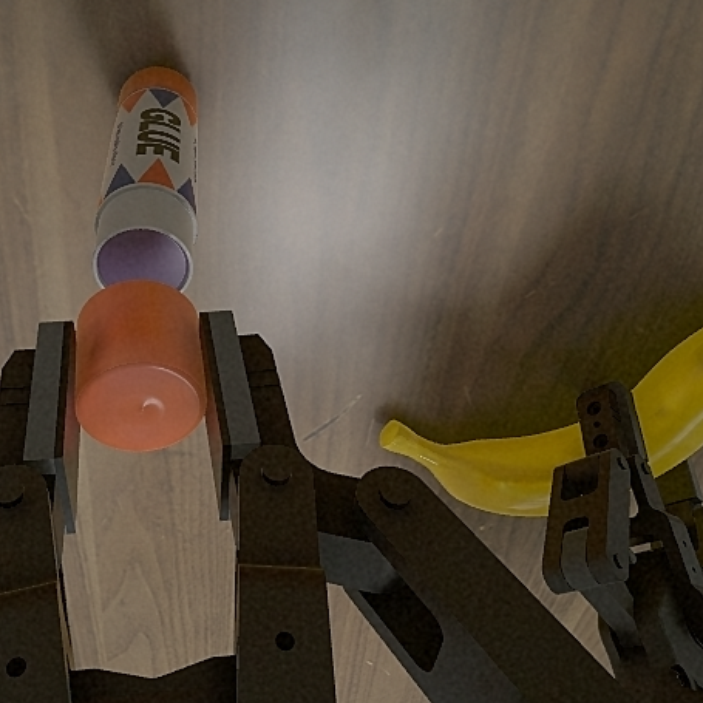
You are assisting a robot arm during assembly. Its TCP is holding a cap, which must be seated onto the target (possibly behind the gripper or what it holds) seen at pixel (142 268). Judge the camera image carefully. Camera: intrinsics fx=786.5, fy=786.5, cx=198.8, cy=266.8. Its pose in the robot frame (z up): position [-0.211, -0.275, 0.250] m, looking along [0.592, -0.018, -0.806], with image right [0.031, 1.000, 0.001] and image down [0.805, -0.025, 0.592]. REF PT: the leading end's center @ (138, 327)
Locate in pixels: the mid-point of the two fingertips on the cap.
(139, 369)
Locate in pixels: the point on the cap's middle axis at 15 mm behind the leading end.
(140, 375)
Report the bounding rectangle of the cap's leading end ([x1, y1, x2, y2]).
[76, 279, 198, 372]
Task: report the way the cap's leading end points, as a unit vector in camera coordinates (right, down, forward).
[-0.09, -0.59, 0.80]
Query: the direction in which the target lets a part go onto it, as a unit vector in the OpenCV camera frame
[0.00, -0.59, 0.81]
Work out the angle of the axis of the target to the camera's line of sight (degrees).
36.6°
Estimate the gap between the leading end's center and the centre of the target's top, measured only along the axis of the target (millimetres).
21.8 mm
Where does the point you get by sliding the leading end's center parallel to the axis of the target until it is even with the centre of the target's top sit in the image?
(143, 269)
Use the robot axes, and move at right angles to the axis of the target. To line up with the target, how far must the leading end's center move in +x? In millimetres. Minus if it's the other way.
-0.4
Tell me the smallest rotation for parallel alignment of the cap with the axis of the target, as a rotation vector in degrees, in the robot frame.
[5, -1, 0]
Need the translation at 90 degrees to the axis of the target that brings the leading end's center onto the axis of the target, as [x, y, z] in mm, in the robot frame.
[-0.4, -0.2, 0.0]
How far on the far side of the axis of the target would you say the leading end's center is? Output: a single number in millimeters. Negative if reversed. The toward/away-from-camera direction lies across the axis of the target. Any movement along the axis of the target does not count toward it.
0.4
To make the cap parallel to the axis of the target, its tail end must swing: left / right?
Left
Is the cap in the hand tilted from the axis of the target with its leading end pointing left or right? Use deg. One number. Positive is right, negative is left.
-5.1
